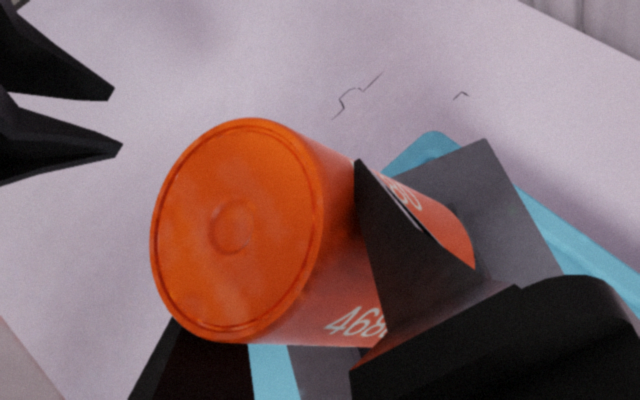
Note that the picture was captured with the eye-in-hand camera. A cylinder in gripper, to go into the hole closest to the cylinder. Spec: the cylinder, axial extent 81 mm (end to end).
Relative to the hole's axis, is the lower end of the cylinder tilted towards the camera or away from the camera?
away
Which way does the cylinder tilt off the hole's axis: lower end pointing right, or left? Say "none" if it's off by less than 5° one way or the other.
right
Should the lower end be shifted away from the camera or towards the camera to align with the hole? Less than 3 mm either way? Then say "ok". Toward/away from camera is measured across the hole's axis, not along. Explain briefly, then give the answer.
Lower end at [401, 269], hole at [411, 291]
Gap along the axis ≈ 17.2 mm
Pushed straight in, it lands at [412, 292]
Its miss has a component of 1.6 px towards the camera
Scale that way ≈ 2.83 px/mm
Offset = 1.6 / 2.83 = 0.6 mm
Answer: ok
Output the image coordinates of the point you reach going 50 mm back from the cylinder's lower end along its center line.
[311, 246]
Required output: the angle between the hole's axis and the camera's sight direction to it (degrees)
26°
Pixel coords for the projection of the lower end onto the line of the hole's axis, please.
[400, 268]
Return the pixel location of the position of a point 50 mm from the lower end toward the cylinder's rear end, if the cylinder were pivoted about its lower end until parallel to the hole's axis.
[359, 181]
